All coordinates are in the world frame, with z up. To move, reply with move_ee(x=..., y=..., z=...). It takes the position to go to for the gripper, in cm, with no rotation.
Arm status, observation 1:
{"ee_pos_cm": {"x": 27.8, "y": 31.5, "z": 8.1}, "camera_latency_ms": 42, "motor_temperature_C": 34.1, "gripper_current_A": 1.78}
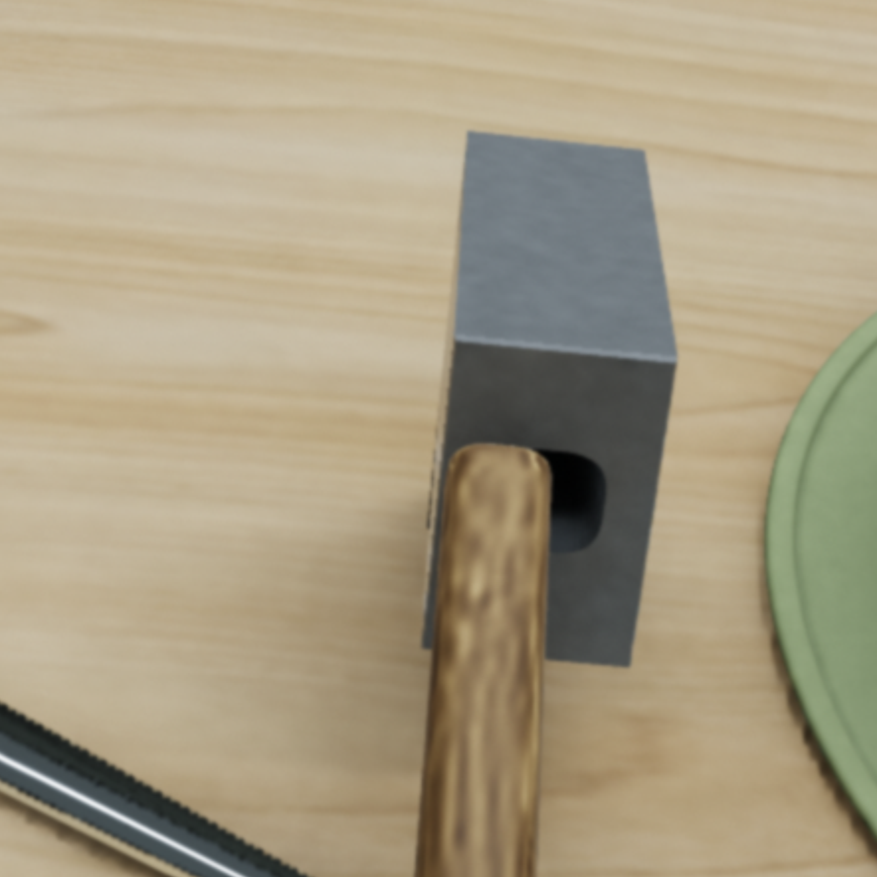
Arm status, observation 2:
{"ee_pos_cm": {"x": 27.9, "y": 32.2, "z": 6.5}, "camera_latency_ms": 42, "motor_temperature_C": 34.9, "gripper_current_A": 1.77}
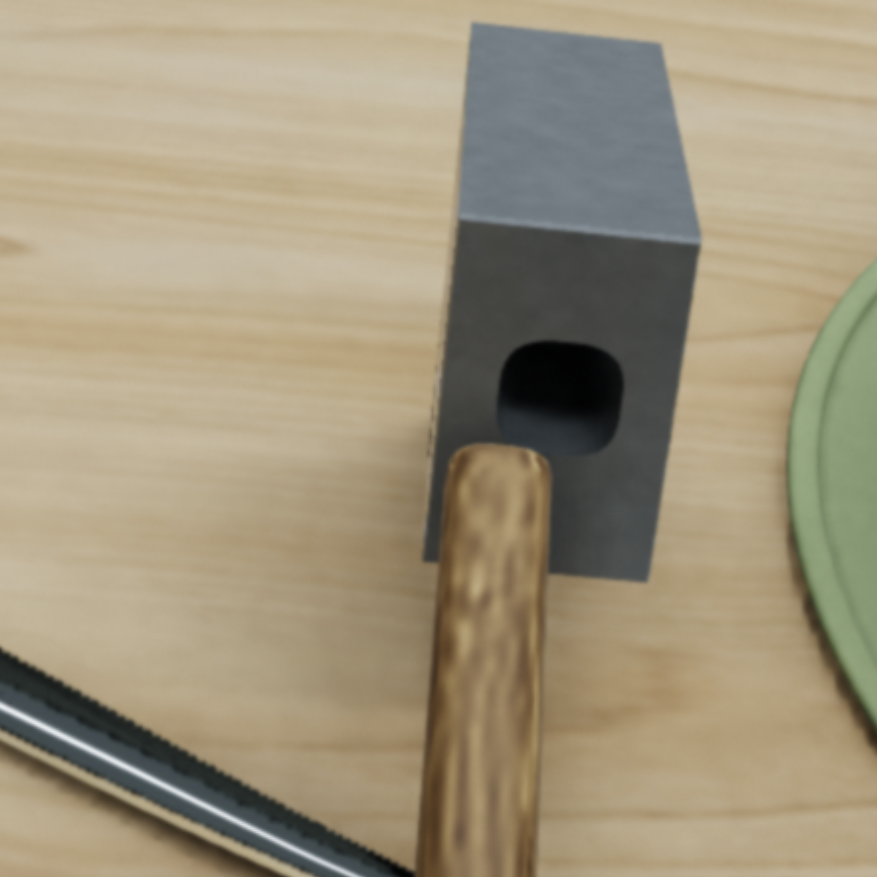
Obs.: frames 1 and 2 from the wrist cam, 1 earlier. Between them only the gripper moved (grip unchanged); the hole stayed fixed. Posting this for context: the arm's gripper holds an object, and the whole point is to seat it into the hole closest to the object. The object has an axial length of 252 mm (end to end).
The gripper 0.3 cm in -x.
move_ee(x=27.6, y=32.2, z=6.5)
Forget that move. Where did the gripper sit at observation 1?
{"x": 27.8, "y": 31.5, "z": 8.1}
